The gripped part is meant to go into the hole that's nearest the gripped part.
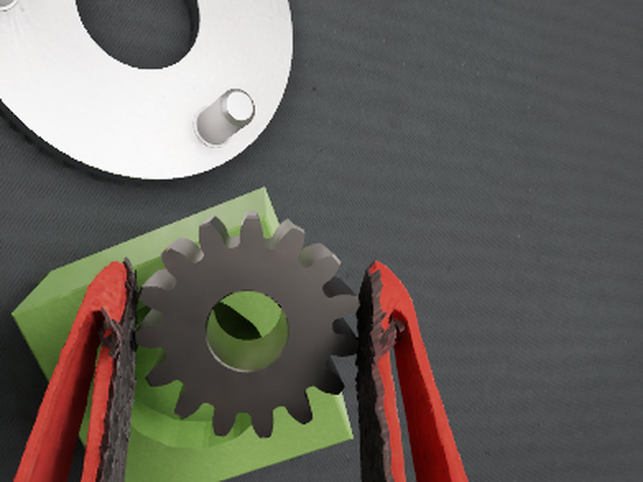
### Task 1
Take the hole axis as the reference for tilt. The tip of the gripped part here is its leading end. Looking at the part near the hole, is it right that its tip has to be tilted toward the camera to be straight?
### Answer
Yes

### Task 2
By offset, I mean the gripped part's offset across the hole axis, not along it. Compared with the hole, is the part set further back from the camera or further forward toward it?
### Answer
Further forward

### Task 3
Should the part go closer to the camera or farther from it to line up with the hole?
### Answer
Farther

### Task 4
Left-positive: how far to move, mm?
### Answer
11.8 mm
